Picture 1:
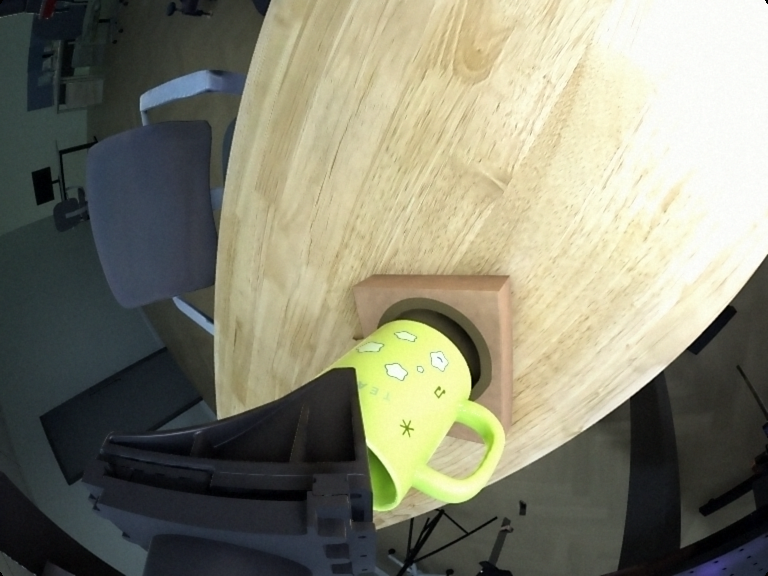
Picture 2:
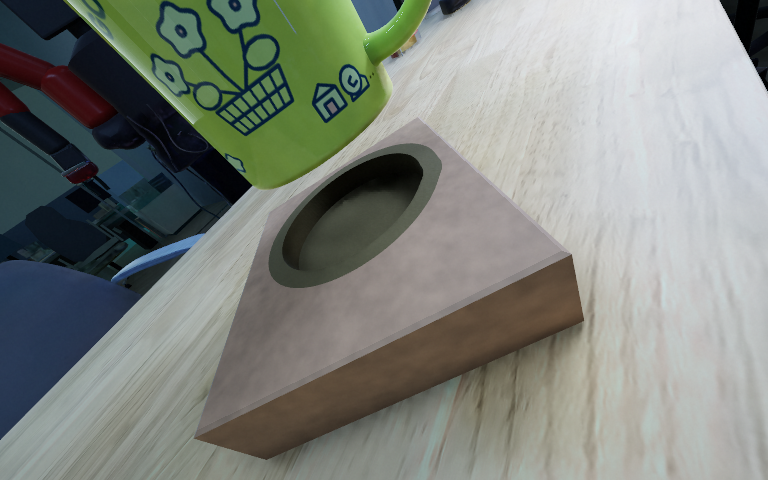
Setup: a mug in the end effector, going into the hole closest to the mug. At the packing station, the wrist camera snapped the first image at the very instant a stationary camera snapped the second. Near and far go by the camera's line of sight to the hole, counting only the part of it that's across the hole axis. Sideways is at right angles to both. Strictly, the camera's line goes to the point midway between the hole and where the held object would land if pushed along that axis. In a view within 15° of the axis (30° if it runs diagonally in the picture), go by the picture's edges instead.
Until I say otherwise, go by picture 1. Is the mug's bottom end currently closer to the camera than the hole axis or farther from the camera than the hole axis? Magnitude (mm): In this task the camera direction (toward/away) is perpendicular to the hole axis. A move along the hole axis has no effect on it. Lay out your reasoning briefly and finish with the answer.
Picture 1: leading end at [418, 370], hole at [430, 357]
Picture 2: leading end at [322, 136], hole at [347, 204]
Let g be the gap along the axis, d the offset away from picture 1's camera, and s the offset to the right in picture 1
s ≈ -0.5 mm
In picture 1 it looks 12.5 mm out along the axis: 0.68 g + 0.74 d = 12.5
In picture 2 it looks 34.3 mm out along the axis: 0.91 g - 0.24 d - 0.34 s = 34.3
Solving: g = 33.8 mm, d = -14.1 mm
=> closer, 14.1 mm
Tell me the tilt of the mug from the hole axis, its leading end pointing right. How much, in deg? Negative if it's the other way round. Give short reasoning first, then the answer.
Leading end at [418, 370]
50 mm back along its center line: [379, 412]
If it were straight, that would be at [380, 412]
The difference has a component of 0.3 px left
At about 1.59 px/mm, that's 0.3 / 1.59 = 0.2 mm
Its back end leans asin(0.2 / 50) = 0° that way
=> 0
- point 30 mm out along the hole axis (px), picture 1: [412, 377]
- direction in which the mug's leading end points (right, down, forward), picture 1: [0.55, -0.36, 0.75]
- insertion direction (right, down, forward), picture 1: [0.55, -0.35, 0.76]
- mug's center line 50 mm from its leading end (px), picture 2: [245, 29]
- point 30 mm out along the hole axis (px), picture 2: [312, 159]
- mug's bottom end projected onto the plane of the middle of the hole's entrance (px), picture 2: [359, 187]
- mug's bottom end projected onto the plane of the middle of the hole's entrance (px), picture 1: [438, 347]
